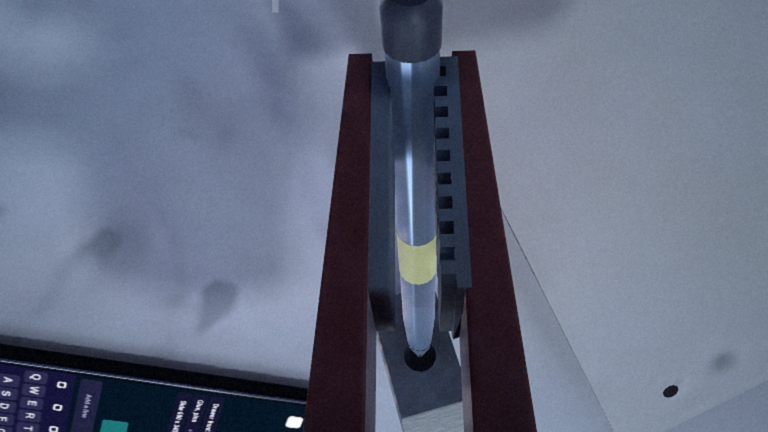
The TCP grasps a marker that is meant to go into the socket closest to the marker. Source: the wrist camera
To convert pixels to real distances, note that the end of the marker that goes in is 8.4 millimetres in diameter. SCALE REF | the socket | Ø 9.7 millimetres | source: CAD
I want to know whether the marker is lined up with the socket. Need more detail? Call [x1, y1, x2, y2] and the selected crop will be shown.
[380, 300, 480, 400]
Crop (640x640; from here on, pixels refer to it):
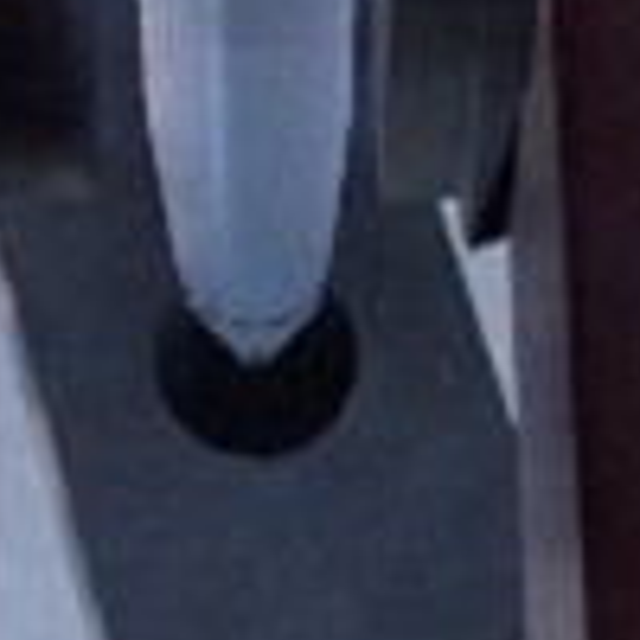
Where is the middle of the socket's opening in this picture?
[255, 356]
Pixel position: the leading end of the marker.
[255, 342]
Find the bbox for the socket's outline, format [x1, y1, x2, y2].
[151, 256, 358, 458]
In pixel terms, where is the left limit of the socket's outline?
[151, 362]
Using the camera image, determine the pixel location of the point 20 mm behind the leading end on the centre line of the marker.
[250, 160]
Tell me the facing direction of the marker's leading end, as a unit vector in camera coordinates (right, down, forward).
[0.05, 0.56, 0.82]
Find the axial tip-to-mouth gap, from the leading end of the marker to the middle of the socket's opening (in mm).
2.5 mm
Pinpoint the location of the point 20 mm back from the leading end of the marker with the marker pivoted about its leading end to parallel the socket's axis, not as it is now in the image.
[245, 203]
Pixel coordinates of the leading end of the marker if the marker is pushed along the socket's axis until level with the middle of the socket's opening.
[256, 358]
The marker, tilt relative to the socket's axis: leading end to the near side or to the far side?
Near side
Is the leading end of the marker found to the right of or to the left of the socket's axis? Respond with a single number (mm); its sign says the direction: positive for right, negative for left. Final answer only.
0.1
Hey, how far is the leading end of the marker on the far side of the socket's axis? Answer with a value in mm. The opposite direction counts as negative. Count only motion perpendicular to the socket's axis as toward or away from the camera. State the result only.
-0.1
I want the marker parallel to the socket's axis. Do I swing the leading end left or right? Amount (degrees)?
Right, 1°
